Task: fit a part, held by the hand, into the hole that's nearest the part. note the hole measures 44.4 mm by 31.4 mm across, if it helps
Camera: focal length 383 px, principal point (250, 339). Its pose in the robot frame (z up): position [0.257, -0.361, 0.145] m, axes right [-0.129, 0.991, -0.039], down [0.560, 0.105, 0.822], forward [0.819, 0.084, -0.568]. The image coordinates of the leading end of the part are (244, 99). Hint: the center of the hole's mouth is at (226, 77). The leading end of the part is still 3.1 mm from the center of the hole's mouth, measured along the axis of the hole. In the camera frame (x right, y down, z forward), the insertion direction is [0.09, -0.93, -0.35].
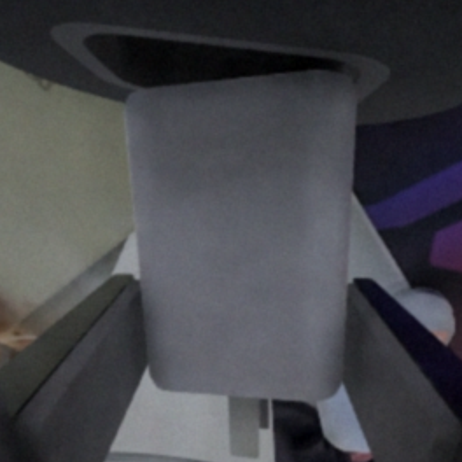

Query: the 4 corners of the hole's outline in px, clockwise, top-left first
(63, 27), (375, 63), (330, 109), (127, 87)

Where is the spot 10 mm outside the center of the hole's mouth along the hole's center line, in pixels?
(223, 139)

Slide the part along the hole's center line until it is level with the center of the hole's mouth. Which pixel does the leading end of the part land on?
(245, 79)

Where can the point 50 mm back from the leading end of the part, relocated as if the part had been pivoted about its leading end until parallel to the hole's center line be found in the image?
(225, 351)

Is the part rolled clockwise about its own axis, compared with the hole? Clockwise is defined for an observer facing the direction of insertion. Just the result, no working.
no

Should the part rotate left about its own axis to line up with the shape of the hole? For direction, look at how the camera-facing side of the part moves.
no

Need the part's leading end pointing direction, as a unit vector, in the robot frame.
[-0.76, -0.14, -0.63]

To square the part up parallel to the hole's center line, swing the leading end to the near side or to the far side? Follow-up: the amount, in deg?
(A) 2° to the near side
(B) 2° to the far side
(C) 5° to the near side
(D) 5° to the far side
C

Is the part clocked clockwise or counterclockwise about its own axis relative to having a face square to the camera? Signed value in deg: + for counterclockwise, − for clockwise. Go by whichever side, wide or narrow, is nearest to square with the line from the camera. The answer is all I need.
+13

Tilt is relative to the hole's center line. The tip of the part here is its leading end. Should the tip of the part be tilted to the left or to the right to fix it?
The tip should be tilted to the right.

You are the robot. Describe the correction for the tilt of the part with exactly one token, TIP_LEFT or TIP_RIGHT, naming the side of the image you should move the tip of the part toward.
TIP_RIGHT

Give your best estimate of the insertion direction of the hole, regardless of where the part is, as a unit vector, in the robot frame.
[-0.82, -0.04, -0.57]

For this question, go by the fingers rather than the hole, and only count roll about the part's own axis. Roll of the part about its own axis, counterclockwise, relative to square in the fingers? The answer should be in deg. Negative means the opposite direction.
+13
